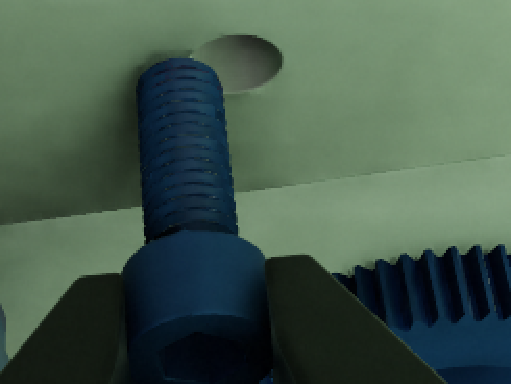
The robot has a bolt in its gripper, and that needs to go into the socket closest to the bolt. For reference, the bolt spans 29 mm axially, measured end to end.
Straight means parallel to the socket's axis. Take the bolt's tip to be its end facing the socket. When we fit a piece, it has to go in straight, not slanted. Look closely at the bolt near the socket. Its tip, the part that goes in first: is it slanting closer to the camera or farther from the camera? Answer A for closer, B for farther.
B
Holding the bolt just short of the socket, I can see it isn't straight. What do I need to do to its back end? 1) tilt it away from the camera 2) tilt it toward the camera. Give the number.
1
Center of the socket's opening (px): (234, 65)
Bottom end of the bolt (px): (178, 86)
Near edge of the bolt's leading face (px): (175, 57)
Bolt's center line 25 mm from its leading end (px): (200, 320)
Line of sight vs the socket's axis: 53°
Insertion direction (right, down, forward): [-0.08, -0.70, 0.71]
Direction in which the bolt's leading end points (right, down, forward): [-0.08, -0.64, 0.76]
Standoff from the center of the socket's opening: 2.0 mm
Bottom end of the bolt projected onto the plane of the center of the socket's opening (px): (177, 69)
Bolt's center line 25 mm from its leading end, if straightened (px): (200, 333)
